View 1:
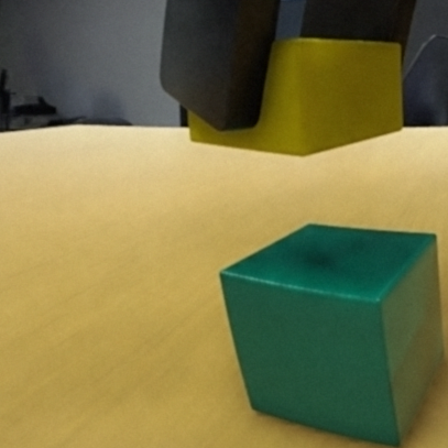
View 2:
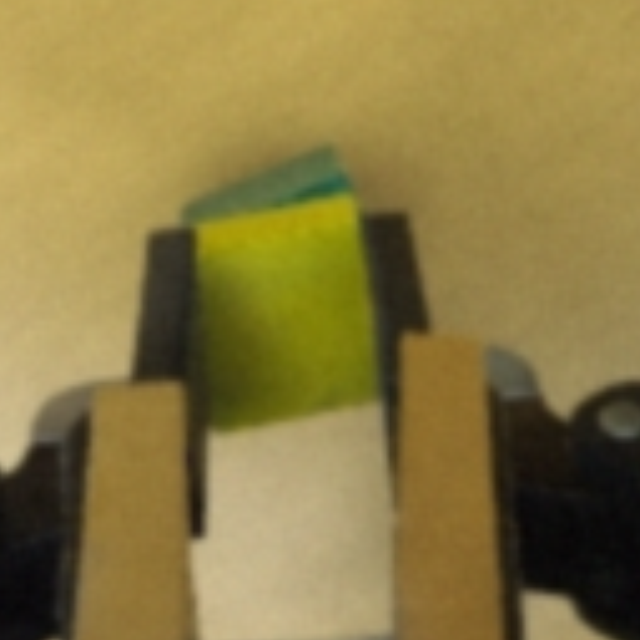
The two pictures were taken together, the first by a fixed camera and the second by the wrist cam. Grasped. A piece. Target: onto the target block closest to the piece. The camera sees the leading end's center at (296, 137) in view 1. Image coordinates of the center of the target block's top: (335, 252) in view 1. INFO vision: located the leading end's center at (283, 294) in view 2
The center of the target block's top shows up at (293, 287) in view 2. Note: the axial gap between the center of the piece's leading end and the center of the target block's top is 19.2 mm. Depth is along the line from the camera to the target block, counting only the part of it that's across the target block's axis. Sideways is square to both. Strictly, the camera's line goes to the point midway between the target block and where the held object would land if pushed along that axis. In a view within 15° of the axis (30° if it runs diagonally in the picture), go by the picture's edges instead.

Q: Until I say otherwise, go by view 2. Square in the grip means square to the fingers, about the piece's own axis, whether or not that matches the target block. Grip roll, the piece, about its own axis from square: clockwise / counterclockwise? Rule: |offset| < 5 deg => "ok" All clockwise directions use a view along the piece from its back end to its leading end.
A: Counterclockwise

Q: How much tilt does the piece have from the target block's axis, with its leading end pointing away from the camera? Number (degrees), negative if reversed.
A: -1

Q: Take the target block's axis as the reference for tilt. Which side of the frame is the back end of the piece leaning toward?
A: Left

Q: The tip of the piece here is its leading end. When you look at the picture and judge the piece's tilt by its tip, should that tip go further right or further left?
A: The tip should go further left.

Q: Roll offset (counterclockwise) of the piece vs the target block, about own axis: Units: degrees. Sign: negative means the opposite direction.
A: -11

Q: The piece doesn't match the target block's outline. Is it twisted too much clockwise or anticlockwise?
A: clockwise

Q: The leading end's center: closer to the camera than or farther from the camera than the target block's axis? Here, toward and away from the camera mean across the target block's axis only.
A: Closer

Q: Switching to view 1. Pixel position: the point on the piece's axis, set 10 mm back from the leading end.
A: (293, 75)

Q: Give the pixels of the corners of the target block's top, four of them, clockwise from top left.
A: (215, 270), (308, 221), (438, 232), (379, 300)

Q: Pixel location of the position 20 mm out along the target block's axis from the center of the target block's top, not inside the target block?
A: (325, 133)

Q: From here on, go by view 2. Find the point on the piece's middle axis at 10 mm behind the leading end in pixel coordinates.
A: (284, 317)

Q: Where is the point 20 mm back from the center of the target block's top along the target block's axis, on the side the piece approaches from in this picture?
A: (301, 326)

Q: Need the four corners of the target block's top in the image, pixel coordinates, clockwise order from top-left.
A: (174, 245), (345, 172), (411, 329), (243, 400)

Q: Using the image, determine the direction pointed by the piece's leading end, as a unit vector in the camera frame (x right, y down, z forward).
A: [-0.01, -0.16, 0.99]

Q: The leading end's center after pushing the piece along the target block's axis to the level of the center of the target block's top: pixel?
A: (277, 259)

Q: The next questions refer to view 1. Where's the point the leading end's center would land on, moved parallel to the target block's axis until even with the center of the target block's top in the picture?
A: (306, 250)

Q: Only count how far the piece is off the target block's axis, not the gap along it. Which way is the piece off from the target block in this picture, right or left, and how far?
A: Left, 5 mm

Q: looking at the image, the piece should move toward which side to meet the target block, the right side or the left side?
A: the right side

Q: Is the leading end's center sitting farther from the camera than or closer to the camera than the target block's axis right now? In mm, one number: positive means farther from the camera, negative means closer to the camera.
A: 2
